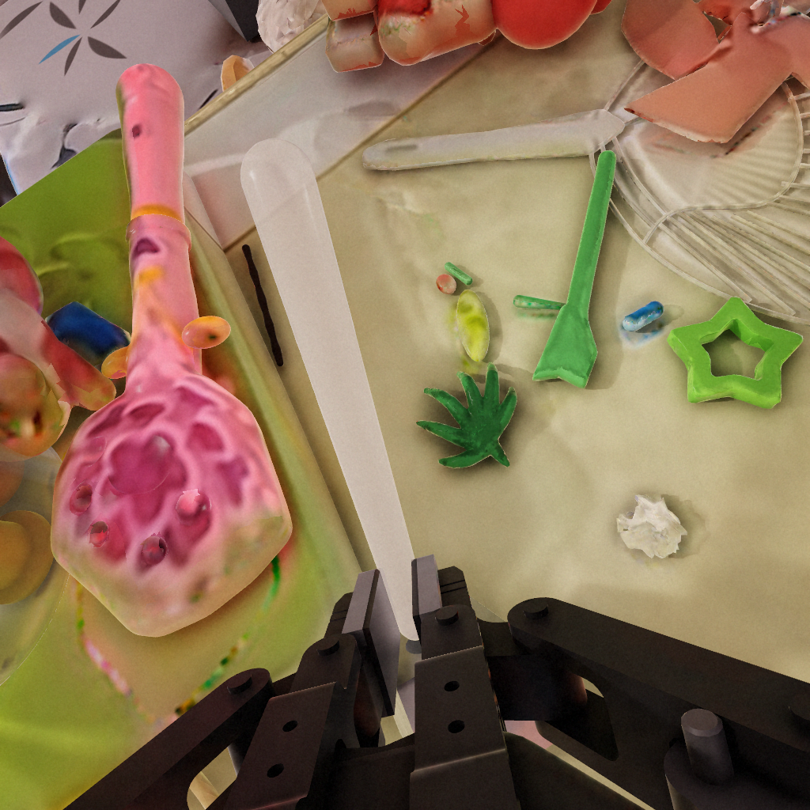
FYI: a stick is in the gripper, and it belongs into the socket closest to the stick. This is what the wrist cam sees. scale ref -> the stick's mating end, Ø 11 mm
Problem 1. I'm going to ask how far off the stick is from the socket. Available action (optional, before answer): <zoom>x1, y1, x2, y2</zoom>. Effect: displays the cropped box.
<zoom>280, 510, 470, 700</zoom>
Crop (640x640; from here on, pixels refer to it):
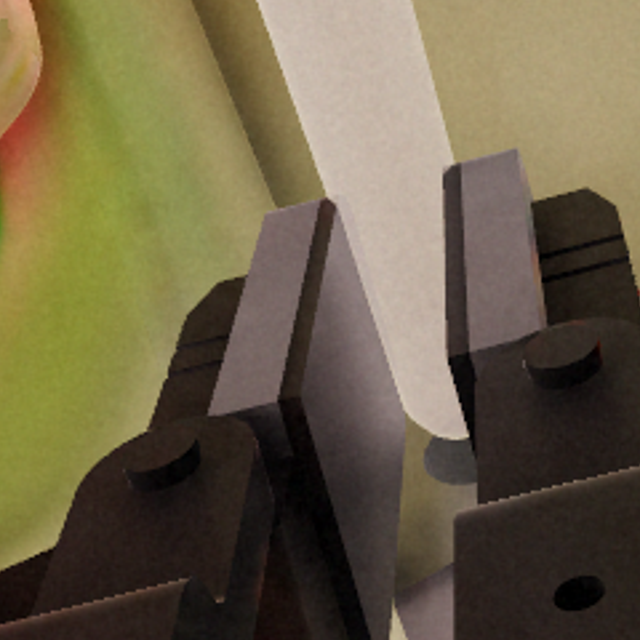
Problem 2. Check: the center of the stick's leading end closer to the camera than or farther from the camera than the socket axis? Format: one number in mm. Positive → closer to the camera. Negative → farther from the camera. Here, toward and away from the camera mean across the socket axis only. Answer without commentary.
0
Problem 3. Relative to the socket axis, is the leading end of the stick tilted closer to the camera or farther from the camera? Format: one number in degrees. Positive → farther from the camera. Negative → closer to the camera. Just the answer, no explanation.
4.8
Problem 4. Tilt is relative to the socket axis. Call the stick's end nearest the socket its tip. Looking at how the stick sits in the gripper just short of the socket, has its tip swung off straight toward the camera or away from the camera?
Its tip has swung 4.8° away from the camera.
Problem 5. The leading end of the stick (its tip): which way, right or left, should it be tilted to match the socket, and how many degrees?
Right, 3.3°
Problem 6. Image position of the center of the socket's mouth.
(494, 435)
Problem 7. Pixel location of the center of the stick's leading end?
(469, 426)
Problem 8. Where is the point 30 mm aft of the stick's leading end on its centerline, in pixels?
(374, 119)
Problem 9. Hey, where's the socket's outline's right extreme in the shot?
(564, 405)
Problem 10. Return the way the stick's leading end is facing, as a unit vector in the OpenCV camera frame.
[0.28, 0.95, 0.15]
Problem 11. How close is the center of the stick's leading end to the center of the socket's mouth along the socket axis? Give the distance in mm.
2 mm
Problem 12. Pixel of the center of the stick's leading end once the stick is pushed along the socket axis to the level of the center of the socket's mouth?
(476, 446)
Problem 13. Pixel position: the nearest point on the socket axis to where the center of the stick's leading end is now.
(486, 415)
